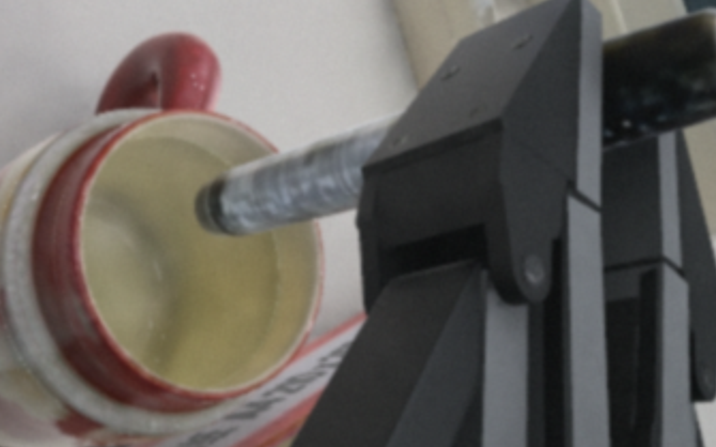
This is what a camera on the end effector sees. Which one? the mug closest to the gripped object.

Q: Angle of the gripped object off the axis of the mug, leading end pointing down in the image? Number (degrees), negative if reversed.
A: -3.7
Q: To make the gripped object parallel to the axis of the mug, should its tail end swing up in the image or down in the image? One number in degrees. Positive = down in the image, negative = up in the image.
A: -3.7
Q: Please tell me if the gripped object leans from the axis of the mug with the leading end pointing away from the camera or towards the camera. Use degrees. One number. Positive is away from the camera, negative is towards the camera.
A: 5.8
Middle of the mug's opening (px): (216, 246)
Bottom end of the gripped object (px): (217, 208)
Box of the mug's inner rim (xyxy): [82, 116, 319, 389]
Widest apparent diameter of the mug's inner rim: 277 px
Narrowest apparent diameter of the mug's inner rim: 231 px
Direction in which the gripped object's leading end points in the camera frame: [-0.74, 0.23, 0.63]
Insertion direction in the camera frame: [-0.78, 0.31, 0.55]
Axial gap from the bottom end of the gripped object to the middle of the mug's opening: 4.2 mm
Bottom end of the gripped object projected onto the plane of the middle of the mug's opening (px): (208, 212)
